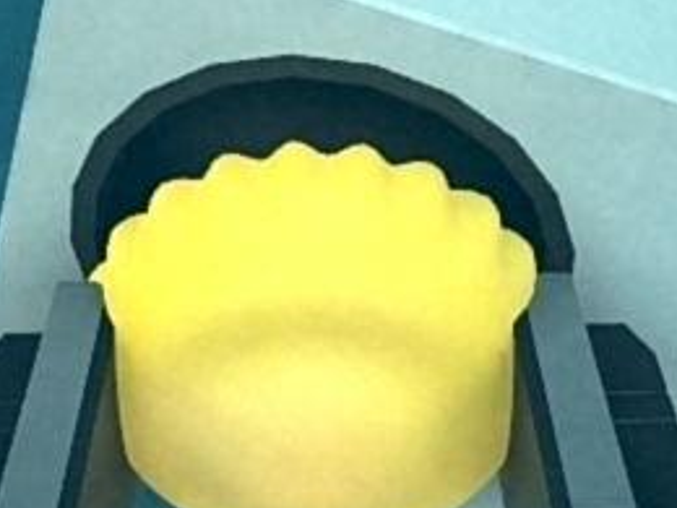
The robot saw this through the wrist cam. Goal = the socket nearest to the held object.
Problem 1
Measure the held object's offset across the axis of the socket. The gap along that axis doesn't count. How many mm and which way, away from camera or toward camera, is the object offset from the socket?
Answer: 1.9 mm away from the camera.
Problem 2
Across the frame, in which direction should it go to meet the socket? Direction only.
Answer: left
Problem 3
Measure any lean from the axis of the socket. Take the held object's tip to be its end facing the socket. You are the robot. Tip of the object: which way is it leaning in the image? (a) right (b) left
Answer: b
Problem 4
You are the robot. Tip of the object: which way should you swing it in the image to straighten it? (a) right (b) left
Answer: a
